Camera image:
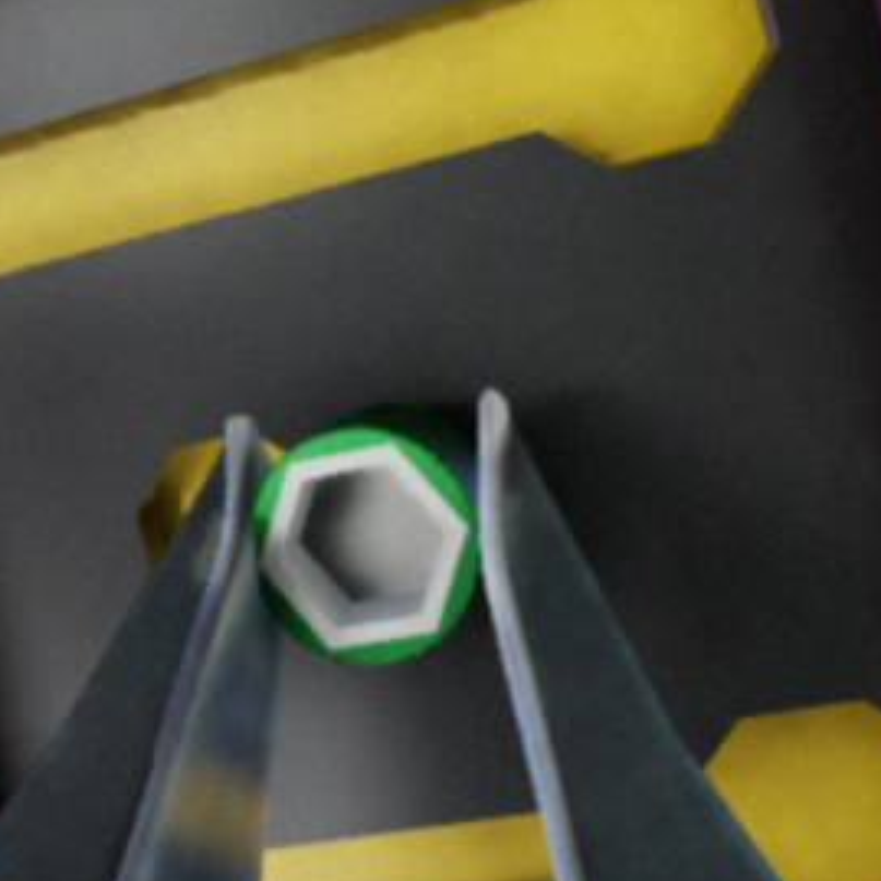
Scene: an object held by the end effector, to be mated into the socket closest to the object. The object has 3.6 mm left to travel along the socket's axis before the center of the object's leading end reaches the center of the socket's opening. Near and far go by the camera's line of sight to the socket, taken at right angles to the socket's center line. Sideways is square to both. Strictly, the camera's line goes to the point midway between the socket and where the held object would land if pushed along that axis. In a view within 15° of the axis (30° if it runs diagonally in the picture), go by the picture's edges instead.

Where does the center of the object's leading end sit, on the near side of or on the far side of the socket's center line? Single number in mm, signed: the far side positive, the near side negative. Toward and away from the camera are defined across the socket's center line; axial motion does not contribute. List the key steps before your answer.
Leading end at (392, 499), socket at (238, 535)
Gap along the axis ≈ 3.6 mm
Pushed straight in, it lands at (395, 489)
Its miss has a component of 111.3 px to the near side
Scale that way ≈ 7.95 px/mm
Offset = 111.3 / 7.95 = 14.0 mm
Answer: -14.0

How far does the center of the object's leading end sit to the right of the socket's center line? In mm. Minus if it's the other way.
14.6

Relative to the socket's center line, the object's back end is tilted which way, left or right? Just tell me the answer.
Left

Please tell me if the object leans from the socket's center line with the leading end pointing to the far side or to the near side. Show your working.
If it were straight, the object would be seen about 20° from end-on
It's seen about 13° from end-on
Its back end leans 20 - 13 = 7° to the near side, so its leading end points to the far side
Answer: Far side

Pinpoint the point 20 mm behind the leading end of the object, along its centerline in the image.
(367, 537)

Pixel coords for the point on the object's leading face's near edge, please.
(434, 413)

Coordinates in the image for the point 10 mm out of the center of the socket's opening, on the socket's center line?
(218, 568)

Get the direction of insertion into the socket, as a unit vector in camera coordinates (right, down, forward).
[0.19, -0.11, 0.98]

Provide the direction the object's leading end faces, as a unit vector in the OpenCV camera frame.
[0.22, 0.04, 0.98]

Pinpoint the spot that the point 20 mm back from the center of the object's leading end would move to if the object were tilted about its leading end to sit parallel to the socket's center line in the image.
(373, 569)
